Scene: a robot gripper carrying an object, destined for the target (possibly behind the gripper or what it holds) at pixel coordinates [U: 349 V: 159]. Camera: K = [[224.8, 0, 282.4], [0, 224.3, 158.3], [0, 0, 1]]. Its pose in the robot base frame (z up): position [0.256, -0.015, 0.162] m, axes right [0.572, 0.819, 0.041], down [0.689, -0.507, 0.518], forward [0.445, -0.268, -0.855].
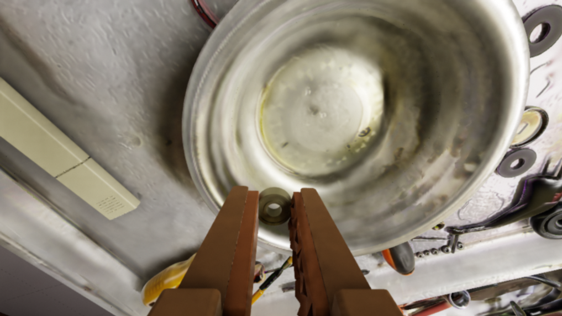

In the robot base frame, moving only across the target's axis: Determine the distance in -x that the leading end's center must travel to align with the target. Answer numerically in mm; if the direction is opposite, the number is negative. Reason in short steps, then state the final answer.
Move right ≈ 29.0 mm, along [0.28, 0.96, 0.00]
Move away from the camera ≈ 17.2 mm, along [0.96, -0.28, 0.00]
x: 29.0 × 0.28 + 17.2 × 0.96 = 24.6 mm
Answer: -24.6

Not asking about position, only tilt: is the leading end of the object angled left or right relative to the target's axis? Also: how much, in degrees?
Left, 4°

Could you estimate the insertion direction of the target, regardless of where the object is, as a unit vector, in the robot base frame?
[0.00, 0.00, -1.00]

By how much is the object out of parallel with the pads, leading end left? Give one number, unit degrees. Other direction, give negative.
0

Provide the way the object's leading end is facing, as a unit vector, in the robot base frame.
[0.15, -0.11, -0.98]

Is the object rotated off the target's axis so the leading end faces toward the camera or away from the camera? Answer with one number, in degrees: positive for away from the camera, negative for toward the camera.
10

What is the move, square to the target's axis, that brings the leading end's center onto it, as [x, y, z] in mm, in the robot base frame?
[24.6, 23.0, 0.0]

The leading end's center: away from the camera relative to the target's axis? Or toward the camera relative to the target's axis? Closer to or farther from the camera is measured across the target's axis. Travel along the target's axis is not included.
Toward

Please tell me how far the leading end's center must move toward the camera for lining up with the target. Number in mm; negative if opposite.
-17.2
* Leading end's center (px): (274, 202)
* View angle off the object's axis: 31°
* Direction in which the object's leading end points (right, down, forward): [-0.04, -0.35, 0.94]
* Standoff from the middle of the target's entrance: 34.0 mm
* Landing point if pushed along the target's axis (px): (273, 146)
